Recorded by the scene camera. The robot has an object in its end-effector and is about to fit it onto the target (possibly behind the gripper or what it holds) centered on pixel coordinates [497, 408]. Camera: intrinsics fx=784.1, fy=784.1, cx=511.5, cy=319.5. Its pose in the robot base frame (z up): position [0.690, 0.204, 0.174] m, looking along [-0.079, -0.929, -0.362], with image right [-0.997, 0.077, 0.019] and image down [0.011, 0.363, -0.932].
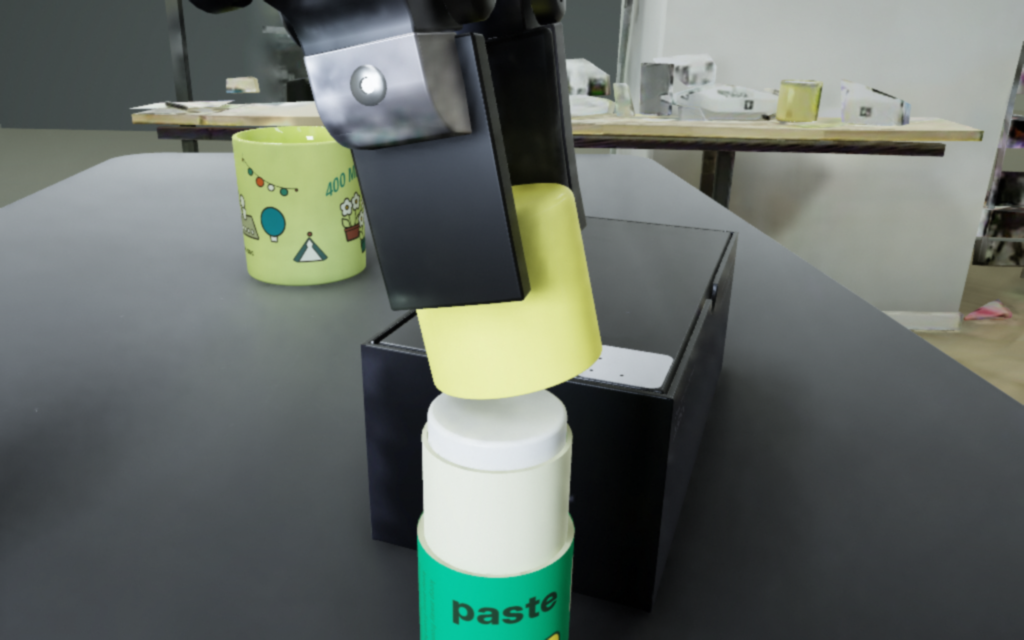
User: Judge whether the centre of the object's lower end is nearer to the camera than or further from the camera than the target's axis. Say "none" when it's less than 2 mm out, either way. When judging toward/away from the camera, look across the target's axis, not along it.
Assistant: Further
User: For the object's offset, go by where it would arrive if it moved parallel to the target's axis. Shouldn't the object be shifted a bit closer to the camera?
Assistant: Yes
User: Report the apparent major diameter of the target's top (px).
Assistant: 141 px
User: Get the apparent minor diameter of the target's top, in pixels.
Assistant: 66 px
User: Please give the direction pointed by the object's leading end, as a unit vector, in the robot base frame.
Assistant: [-0.21, 0.07, -0.97]
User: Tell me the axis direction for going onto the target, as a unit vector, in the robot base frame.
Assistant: [0.00, 0.00, -1.00]
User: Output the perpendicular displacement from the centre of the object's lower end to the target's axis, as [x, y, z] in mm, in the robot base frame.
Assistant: [3.8, 4.4, 0.0]
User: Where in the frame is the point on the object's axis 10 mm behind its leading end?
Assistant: (506, 309)
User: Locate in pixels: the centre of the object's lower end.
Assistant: (517, 361)
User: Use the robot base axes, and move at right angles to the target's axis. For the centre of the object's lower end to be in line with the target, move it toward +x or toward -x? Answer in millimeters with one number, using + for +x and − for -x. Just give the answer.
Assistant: +3.8
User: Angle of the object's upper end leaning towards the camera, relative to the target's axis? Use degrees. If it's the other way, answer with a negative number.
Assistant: -3
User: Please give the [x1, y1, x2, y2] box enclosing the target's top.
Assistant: [426, 377, 567, 444]
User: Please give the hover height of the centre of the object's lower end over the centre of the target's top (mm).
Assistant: 7.0 mm
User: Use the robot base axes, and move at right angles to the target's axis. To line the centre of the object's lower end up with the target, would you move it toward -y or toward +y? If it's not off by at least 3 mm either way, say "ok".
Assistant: +y
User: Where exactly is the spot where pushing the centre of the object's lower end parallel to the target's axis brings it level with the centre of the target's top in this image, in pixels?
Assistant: (516, 396)
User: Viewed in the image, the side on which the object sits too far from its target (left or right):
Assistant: Right
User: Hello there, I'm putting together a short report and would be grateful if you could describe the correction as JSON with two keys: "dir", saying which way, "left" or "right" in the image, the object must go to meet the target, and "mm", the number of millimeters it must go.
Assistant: {"dir": "left", "mm": 3.4}
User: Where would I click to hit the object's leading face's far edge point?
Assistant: (518, 333)
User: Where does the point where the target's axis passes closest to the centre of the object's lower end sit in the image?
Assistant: (498, 372)
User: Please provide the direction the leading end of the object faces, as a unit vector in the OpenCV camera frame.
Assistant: [0.20, 0.93, 0.30]
